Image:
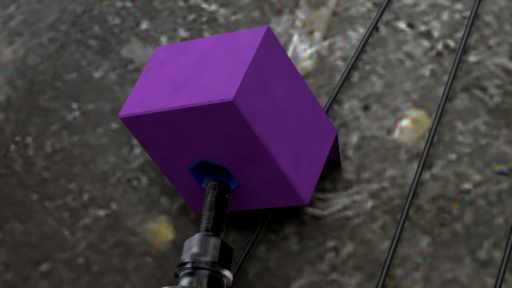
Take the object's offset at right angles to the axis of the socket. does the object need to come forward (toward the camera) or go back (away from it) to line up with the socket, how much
back, 0.9 mm
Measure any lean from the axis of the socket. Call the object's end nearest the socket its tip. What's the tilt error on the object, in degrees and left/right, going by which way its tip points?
13.5° left
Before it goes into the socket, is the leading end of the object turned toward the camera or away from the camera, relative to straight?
toward
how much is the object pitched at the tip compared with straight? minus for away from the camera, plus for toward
+5.6°
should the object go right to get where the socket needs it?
no
